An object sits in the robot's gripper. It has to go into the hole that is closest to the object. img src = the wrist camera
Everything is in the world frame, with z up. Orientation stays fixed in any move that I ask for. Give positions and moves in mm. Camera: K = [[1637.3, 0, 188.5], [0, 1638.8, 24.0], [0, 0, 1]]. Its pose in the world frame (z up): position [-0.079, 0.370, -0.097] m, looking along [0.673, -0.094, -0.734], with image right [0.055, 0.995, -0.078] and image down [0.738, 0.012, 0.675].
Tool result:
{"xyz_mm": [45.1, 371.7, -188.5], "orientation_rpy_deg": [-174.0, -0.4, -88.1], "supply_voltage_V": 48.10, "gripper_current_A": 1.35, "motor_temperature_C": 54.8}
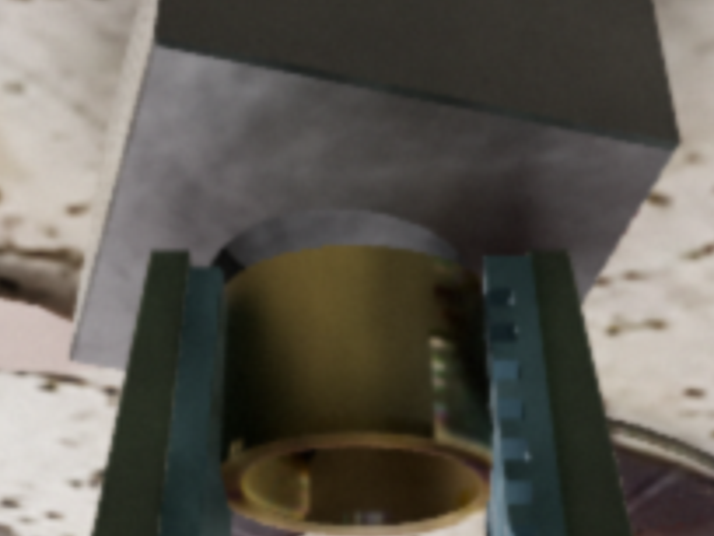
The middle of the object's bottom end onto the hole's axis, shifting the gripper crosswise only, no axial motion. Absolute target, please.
[54.4, 370.1, -188.5]
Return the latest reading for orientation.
[-174.0, -0.4, -88.1]
